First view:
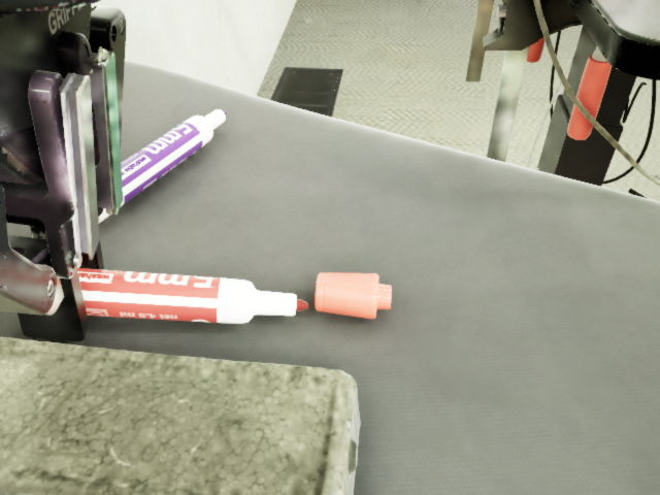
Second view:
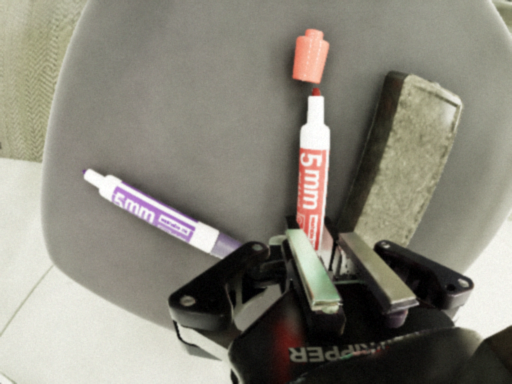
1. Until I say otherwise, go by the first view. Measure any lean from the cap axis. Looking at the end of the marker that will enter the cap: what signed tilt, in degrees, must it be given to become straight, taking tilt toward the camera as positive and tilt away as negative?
12°

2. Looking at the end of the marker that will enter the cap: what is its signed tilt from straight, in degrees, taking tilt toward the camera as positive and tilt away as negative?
-12°

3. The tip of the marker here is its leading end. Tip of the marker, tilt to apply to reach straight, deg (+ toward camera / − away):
12°

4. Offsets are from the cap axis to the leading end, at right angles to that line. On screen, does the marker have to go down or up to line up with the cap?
Up

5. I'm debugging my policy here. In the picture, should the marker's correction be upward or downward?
Upward

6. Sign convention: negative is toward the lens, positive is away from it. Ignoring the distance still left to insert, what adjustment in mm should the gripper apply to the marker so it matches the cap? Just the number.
3

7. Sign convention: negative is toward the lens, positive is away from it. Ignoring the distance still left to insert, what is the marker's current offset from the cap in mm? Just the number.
-3

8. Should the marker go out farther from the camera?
Yes
